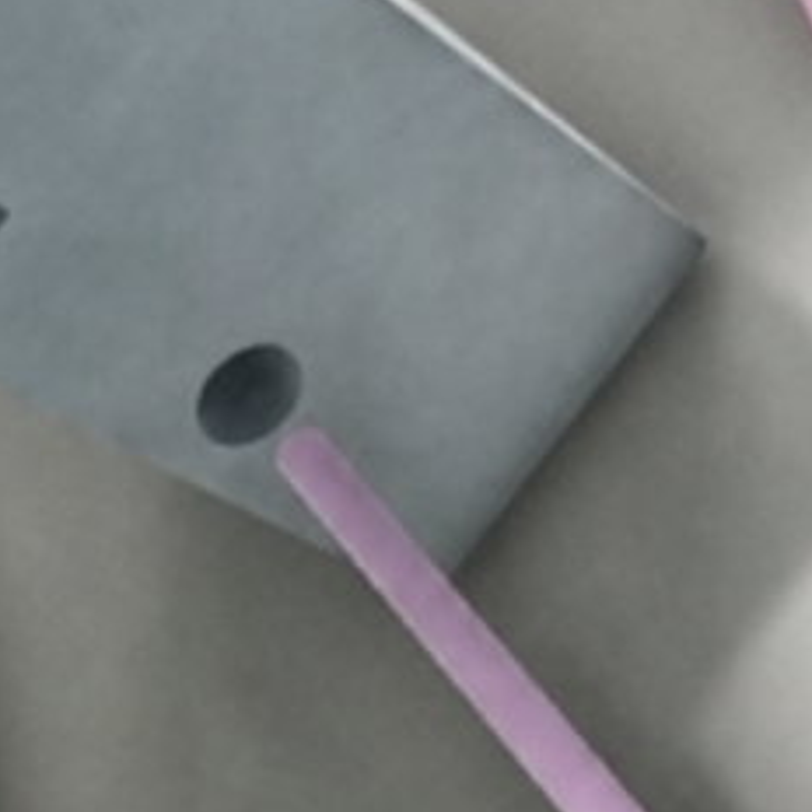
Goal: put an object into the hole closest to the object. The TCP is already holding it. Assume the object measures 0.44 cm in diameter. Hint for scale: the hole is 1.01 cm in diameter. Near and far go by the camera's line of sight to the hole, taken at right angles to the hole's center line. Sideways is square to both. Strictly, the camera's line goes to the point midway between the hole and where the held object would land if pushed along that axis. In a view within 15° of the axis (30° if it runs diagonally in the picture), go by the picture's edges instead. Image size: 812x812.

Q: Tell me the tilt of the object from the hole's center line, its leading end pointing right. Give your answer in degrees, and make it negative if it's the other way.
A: -1

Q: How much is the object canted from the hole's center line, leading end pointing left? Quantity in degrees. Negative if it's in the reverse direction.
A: 1

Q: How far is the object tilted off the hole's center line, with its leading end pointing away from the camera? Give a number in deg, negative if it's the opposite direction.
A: -17

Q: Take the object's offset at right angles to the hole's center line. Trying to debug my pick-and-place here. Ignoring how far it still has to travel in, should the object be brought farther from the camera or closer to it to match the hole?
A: Closer

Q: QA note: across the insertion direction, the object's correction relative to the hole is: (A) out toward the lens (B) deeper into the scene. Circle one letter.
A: A

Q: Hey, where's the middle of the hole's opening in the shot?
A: (250,395)

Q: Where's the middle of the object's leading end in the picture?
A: (292,441)

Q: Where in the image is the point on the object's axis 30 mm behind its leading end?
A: (522,716)

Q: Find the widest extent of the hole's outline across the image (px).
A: 120 px

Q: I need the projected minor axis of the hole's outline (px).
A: 86 px

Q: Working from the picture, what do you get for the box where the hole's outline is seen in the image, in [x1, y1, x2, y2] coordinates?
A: [196, 344, 302, 446]

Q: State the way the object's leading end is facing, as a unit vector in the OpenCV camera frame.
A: [-0.60, -0.54, 0.59]

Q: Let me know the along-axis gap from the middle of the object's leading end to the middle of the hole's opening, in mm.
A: 7 mm

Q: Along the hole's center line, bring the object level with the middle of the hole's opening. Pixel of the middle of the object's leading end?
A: (257,397)
